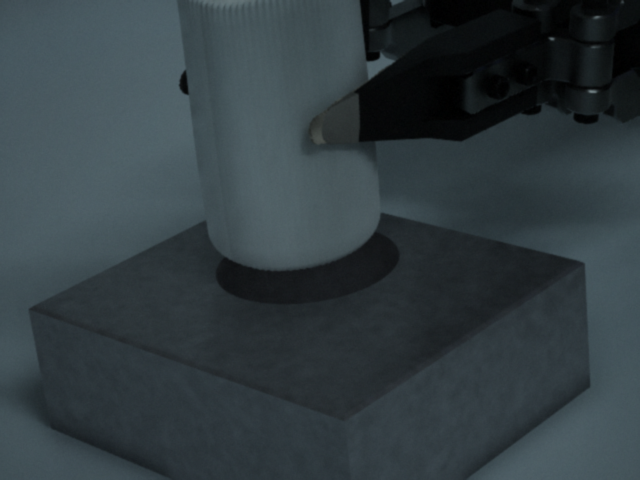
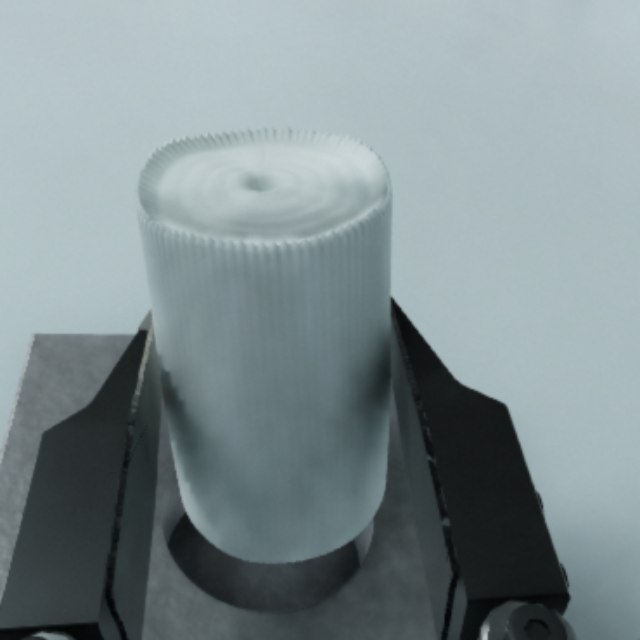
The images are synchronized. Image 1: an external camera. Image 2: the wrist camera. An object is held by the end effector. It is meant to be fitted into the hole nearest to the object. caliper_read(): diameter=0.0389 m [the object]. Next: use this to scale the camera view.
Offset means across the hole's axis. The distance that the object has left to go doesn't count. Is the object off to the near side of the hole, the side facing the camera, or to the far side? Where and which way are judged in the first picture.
far
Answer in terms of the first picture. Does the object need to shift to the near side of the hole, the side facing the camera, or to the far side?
near
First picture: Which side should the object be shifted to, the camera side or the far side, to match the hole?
The camera side, 1 mm.
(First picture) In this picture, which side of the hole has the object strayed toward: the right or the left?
It has strayed toward the left.
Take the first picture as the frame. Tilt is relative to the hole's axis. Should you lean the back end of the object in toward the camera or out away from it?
away
